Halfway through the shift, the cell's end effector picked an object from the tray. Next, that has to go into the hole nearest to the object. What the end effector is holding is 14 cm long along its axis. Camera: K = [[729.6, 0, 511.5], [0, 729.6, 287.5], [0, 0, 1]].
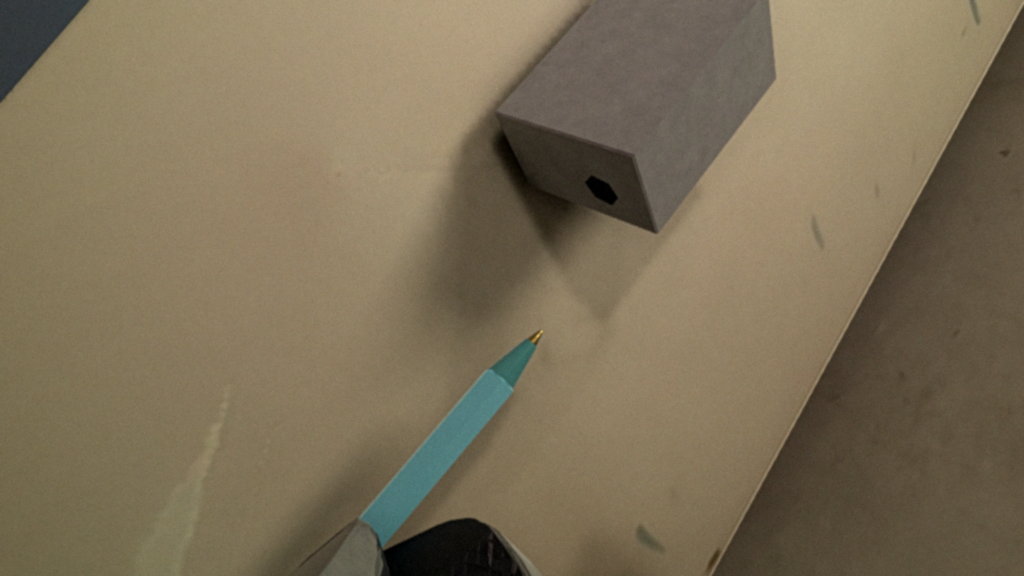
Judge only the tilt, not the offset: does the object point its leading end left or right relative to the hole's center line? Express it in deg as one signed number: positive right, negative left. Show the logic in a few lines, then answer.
Leading end at (541, 330)
30 mm back along its center line: (448, 440)
If it were straight, that would be at (453, 443)
The difference has a component of 5.6 px left
At about 4.94 px/mm, that's 5.6 / 4.94 = 1.1 mm
Its back end leans asin(1.1 / 30) = 2° that way, so its leading end points right
Answer: 2
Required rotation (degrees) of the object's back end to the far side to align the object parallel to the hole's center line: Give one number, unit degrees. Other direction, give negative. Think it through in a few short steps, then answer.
If it were straight, the object would be seen about 75° from end-on
It's seen about 78° from end-on
Its back end leans 78 - 75 = 3° to the far side, so its leading end points to the near side
Answer: -3
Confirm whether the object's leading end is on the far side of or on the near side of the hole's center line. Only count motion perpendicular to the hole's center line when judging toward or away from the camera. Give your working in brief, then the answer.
Leading end at (541, 330), hole at (601, 190)
Gap along the axis ≈ 32.4 mm
Pushed straight in, it lands at (627, 221)
Its miss has a component of 8.5 px to the far side
Scale that way ≈ 1.99 px/mm
Offset = 8.5 / 1.99 = 4.3 mm
Answer: Far side
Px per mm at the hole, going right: 4.5
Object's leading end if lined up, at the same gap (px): (512, 300)
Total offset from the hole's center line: 9.7 mm
